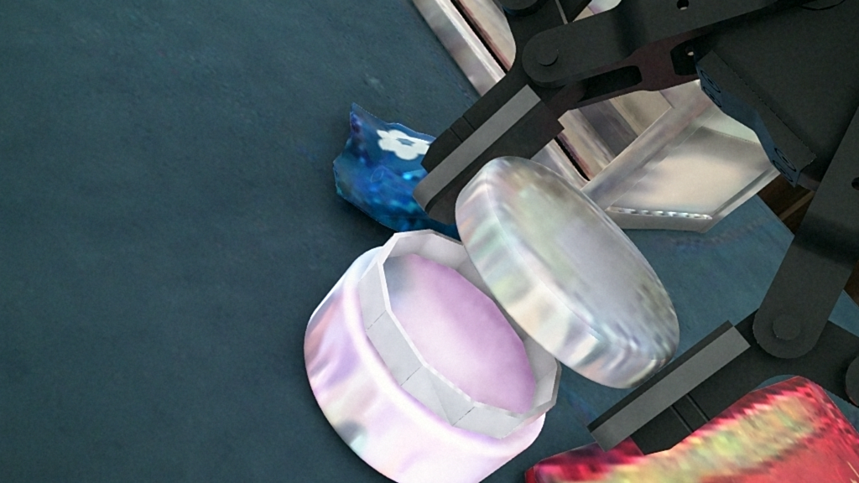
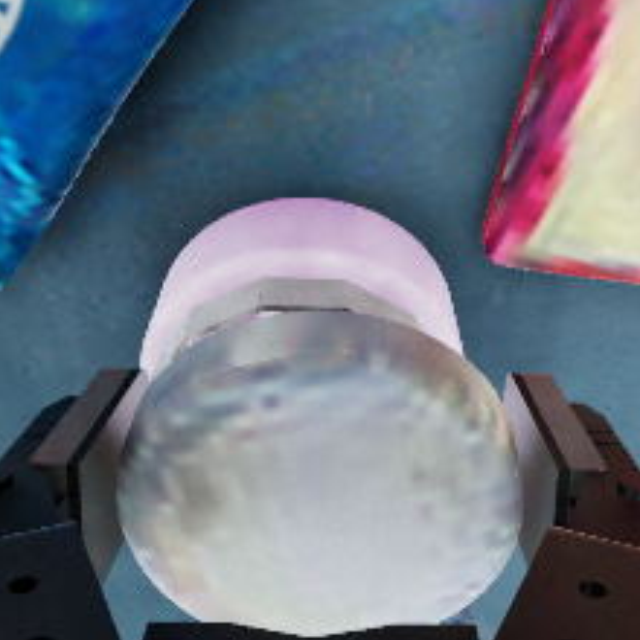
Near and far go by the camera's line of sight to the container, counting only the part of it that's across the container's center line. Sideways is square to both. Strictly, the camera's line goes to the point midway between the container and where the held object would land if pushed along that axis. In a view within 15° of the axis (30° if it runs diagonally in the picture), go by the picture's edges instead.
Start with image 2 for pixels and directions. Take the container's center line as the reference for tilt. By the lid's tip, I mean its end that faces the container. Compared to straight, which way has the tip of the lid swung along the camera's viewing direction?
Away from the camera
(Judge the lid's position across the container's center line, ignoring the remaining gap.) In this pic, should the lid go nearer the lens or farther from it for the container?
Farther
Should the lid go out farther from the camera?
Yes
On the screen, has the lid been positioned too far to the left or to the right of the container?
It has been positioned too far to the right.
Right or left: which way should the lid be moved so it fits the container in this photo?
left
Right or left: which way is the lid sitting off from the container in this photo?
right
